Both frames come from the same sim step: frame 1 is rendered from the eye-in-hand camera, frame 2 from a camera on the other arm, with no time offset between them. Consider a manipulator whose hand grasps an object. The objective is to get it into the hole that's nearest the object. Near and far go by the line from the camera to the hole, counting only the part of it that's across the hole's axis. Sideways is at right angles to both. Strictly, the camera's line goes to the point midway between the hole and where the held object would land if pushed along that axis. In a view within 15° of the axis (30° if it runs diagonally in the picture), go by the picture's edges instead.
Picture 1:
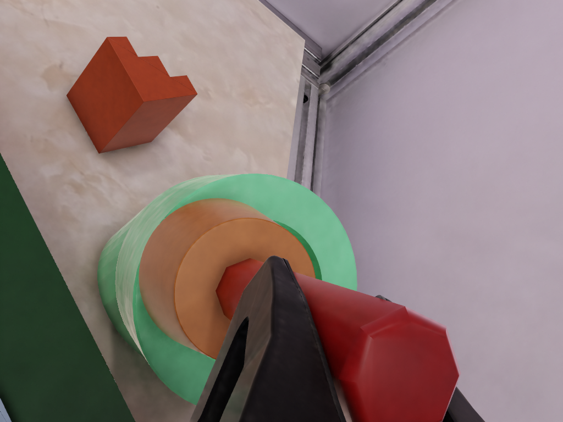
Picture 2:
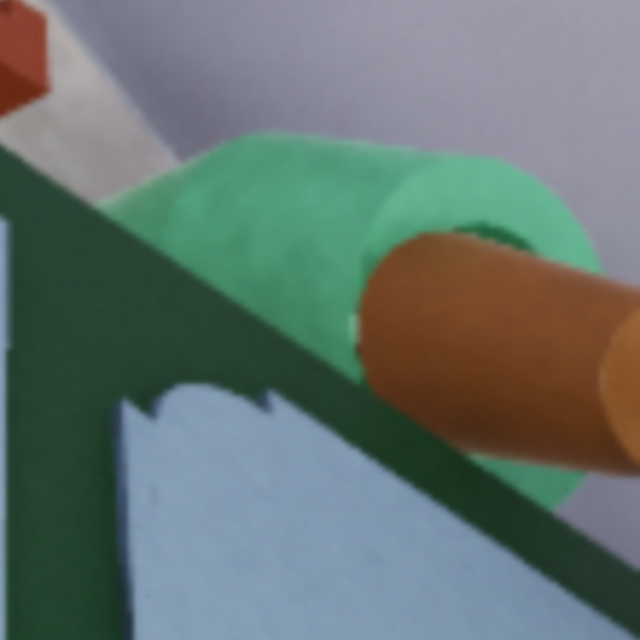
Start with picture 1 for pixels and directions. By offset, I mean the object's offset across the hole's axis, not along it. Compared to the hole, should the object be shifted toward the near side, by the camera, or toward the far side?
Toward the far side, 22 mm.
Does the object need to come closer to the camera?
No.
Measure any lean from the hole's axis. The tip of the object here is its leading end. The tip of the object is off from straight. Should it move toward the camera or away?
toward
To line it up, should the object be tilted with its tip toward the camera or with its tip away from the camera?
Tilt it 8° with its tip toward the camera.
